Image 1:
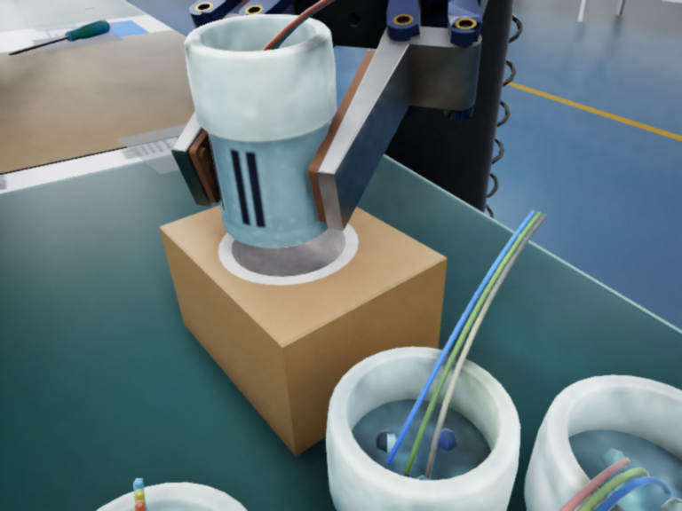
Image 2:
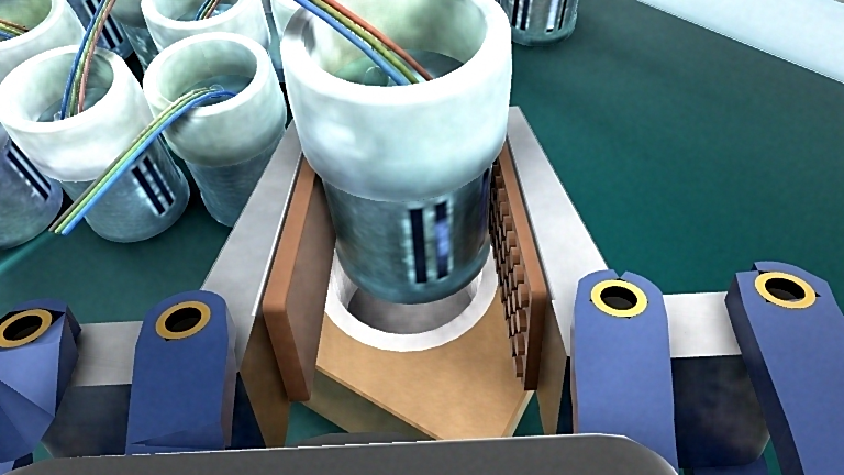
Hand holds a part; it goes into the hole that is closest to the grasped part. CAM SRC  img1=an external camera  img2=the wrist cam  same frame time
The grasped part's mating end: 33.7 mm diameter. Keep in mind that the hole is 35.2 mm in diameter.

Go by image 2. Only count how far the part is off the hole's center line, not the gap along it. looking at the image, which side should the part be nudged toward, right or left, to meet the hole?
left
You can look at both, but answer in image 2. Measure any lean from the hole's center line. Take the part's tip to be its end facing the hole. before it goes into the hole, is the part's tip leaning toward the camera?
yes
